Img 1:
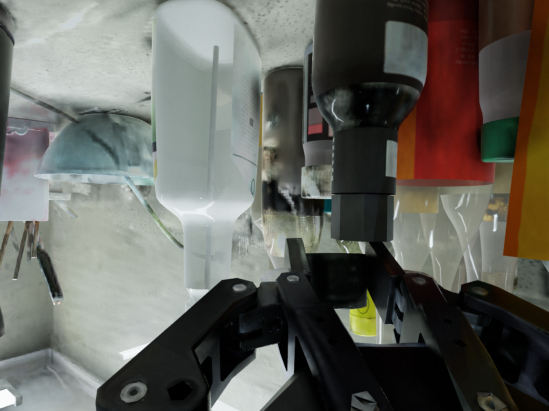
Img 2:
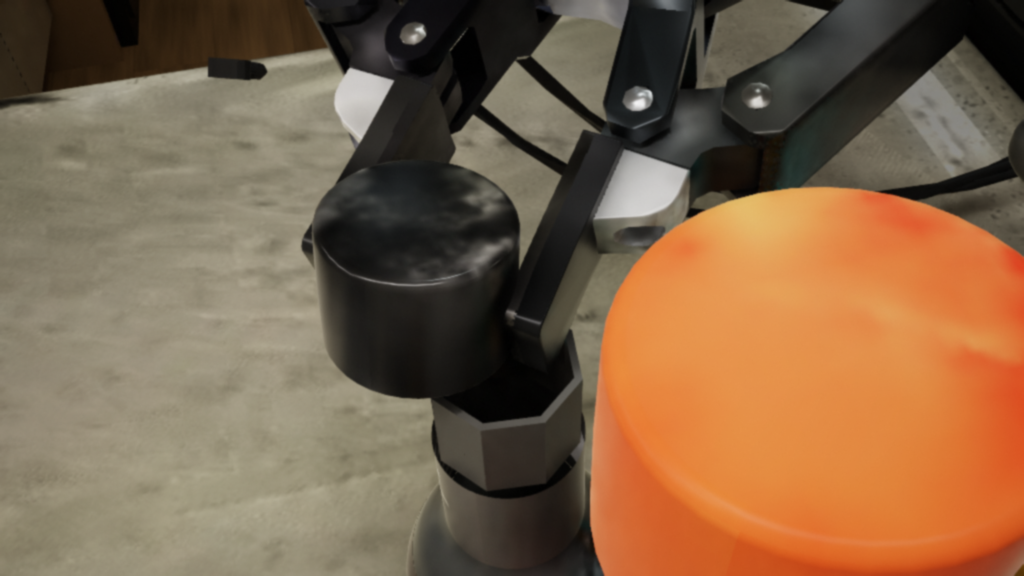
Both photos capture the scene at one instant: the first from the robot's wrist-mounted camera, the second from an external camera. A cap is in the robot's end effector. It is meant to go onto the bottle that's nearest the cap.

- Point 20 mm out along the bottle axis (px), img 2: [498, 289]
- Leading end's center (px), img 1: [330, 254]
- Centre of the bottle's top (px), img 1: [361, 239]
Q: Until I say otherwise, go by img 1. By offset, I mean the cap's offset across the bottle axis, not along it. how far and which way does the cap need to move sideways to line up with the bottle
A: 14.2 mm right
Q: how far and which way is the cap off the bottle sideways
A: 14.2 mm left
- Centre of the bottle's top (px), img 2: [502, 363]
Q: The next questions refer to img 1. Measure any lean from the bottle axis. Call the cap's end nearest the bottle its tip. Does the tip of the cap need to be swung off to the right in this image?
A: Yes.
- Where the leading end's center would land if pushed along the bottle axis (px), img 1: [331, 237]
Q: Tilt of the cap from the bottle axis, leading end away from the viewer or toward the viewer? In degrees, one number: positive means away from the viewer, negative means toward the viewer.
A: 8.6
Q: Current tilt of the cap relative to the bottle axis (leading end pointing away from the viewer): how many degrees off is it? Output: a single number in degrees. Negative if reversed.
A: 8.6
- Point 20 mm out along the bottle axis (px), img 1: [360, 281]
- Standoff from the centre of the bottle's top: 7.8 mm
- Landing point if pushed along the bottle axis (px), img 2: [424, 354]
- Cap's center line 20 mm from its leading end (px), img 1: [331, 296]
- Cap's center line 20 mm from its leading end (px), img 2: [418, 237]
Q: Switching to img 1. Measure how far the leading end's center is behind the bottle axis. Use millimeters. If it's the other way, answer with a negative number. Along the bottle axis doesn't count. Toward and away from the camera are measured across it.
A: 1.2
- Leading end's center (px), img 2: [419, 327]
